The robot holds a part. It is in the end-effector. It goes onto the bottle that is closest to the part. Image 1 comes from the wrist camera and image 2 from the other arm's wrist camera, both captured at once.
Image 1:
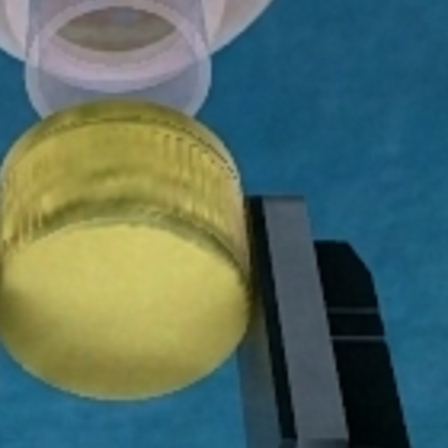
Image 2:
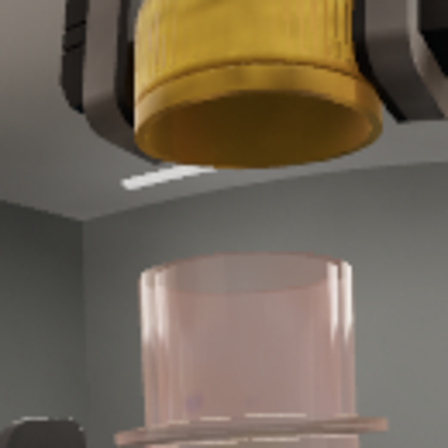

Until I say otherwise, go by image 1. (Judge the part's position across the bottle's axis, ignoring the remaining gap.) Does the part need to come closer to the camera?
Yes.
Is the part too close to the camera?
No.
